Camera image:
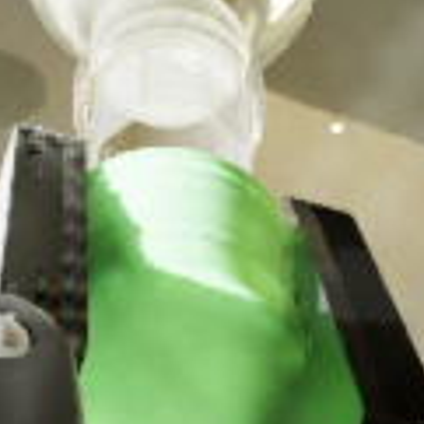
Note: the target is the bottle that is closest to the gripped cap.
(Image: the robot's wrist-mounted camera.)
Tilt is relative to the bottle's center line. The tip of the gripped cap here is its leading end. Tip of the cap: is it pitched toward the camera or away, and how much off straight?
Toward, 6°
